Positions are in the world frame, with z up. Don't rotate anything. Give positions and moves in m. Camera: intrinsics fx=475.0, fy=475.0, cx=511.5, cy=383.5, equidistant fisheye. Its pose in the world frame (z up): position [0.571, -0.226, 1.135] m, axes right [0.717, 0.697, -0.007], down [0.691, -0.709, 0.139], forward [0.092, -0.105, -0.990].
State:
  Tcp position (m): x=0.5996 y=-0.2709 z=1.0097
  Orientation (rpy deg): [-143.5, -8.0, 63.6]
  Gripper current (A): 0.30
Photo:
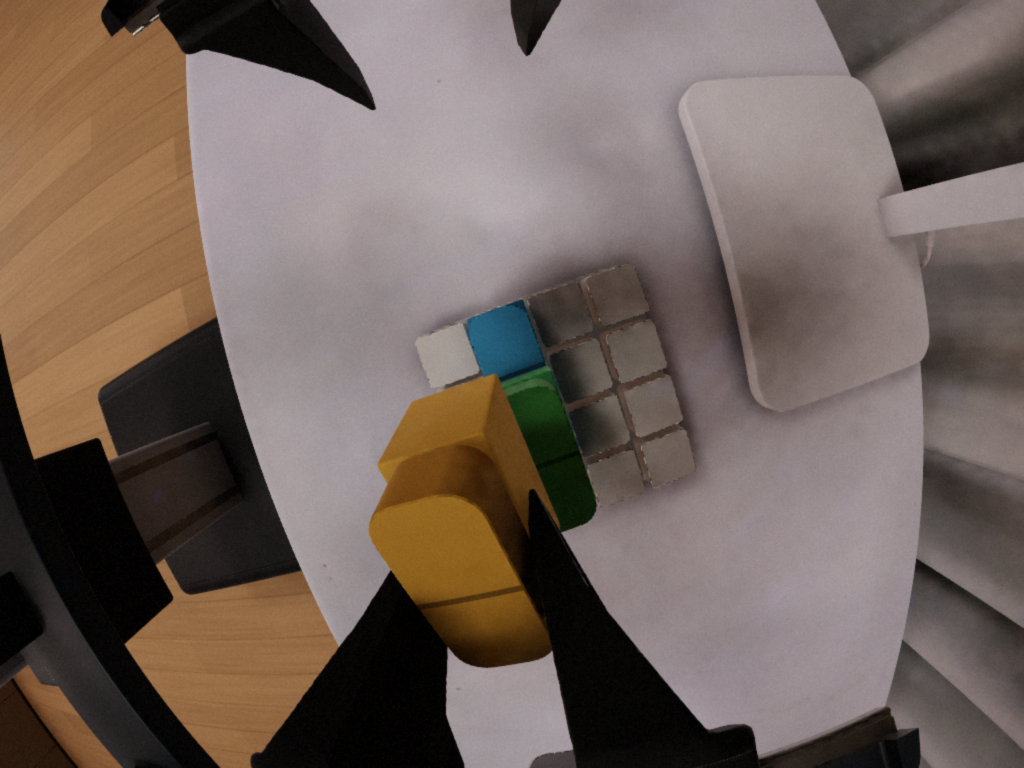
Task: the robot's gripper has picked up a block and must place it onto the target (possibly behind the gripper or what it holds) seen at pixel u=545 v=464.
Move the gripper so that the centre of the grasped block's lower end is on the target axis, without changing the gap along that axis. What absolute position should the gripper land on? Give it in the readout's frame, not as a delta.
x=0.6179 y=-0.2613 z=1.0097
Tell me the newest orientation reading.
[-143.5, -8.0, 63.6]
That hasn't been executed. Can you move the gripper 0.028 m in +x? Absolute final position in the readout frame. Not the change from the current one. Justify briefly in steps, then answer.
Now at x=0.5996 y=-0.2709 z=1.0097
Move by x=0.0280 y=0.0000 z=0.0000
x: 0.5996 + 0.0280 = 0.6276
y: -0.2709 + 0.0000 = -0.2709
z: 1.0097 + 0.0000 = 1.0097
So: x=0.6276 y=-0.2709 z=1.0097
